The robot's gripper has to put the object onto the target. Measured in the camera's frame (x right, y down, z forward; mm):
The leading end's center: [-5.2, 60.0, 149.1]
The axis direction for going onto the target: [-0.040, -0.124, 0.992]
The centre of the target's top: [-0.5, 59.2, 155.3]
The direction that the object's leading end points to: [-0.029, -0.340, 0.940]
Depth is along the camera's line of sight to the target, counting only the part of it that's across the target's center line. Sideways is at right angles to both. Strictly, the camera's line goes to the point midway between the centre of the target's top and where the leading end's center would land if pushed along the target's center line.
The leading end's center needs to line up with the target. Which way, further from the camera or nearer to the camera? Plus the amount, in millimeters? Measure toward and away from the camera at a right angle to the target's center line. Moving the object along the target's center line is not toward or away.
further, 0.2 mm

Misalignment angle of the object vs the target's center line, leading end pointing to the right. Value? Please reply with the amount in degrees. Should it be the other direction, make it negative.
1

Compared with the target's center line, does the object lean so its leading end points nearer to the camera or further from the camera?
nearer

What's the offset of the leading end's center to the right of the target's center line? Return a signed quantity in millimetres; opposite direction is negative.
-5.0
